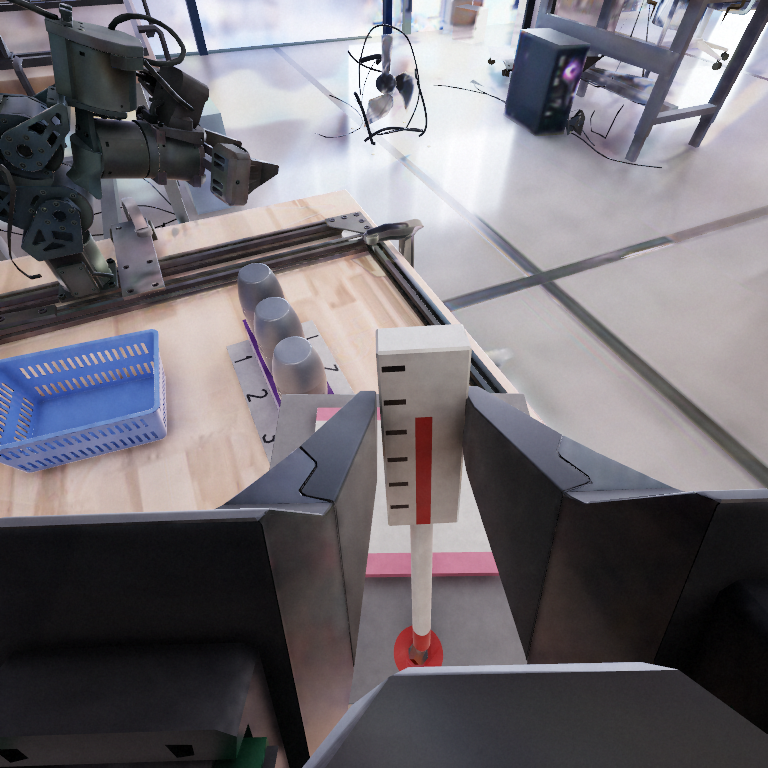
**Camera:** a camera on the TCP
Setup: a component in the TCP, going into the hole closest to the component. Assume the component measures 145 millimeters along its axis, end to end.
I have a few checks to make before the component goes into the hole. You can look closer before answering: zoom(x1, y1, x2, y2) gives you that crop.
zoom(370, 600, 470, 700)
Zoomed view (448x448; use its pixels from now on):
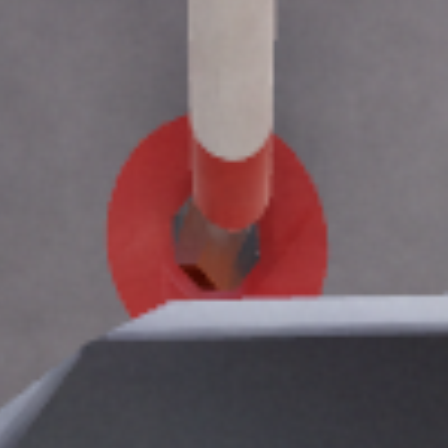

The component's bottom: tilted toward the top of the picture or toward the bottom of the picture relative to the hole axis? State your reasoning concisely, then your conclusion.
Bottom at (231, 207)
30 mm back along its center line: (231, 40)
If it were straight, that would be at (261, 142)
The difference has a component of 105.5 px toward the top of the picture
At about 13.78 px/mm, that's 105.5 / 13.78 = 7.7 mm
Its tail end leans asin(7.7 / 30) = 15° that way, so its bottom points toward the bottom of the picture
Answer: down

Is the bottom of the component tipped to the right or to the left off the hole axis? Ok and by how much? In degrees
right, 4 deg
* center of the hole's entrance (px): (216, 236)
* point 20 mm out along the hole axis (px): (232, 200)
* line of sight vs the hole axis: 9 deg

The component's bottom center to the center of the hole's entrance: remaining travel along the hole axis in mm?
Unclear when looking along the axis: probably 1 to 24 mm. A side view would settle it.
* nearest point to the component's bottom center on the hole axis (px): (231, 203)
